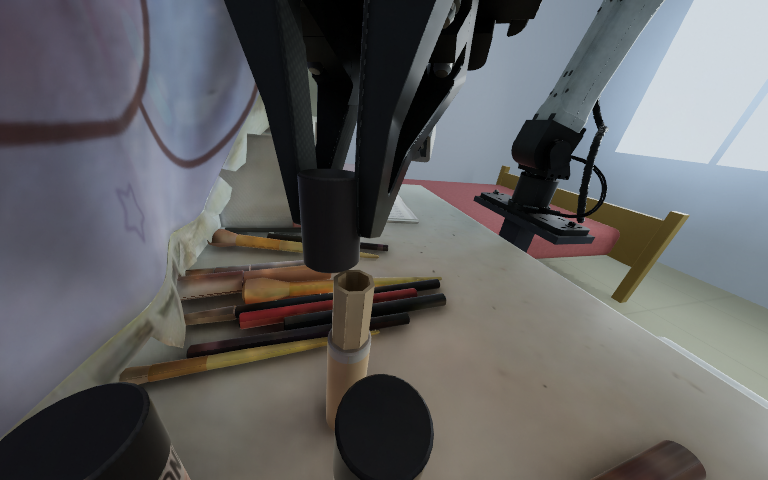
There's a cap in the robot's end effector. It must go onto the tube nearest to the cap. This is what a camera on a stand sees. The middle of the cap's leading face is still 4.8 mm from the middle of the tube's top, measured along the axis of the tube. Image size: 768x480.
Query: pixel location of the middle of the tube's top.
(354, 281)
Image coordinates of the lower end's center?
(332, 259)
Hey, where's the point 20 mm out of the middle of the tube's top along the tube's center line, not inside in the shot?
(358, 226)
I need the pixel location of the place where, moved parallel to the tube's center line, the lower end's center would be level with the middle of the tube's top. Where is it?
(331, 271)
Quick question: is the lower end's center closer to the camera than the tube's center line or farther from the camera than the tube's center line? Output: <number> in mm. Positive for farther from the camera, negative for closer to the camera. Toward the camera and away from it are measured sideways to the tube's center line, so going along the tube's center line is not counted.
5.2
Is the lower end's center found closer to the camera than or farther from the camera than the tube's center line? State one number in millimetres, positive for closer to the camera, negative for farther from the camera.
-5.2
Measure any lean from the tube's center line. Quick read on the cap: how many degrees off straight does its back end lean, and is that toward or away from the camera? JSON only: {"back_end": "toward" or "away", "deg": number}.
{"back_end": "away", "deg": 3}
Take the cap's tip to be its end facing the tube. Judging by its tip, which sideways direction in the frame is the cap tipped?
Right
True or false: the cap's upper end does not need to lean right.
false
